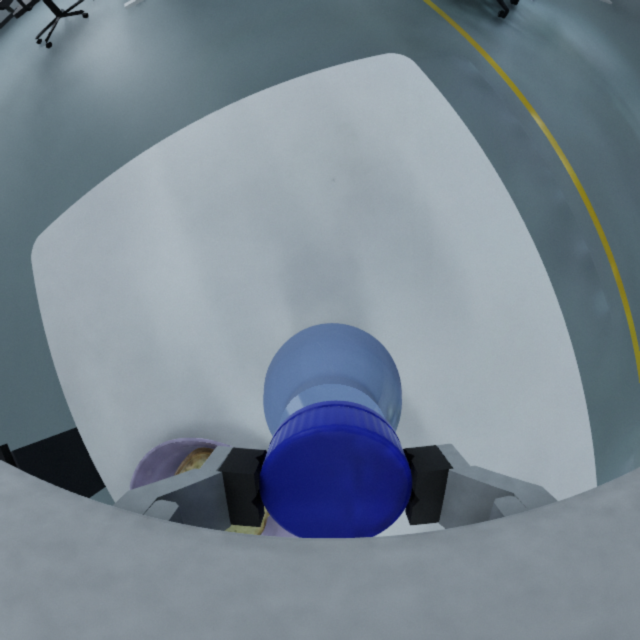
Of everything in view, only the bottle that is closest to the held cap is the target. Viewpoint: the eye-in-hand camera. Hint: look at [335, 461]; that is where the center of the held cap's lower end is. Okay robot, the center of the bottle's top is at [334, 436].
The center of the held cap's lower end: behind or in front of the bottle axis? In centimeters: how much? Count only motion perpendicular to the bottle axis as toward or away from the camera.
Behind, 0.7 cm
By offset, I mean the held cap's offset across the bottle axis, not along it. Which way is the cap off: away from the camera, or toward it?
away
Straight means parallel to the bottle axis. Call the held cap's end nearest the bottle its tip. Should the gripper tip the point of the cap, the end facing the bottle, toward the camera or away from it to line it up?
Away from it
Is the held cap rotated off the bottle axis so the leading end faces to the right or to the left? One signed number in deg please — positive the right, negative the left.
1
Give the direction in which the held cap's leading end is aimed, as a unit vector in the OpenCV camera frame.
[0.04, -0.06, 1.00]
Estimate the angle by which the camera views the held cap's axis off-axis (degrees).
29°
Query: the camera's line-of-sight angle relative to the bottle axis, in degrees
19°
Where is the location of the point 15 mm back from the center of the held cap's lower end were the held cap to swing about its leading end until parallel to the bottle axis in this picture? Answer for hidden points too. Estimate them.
[335, 483]
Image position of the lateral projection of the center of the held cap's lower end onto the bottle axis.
[334, 441]
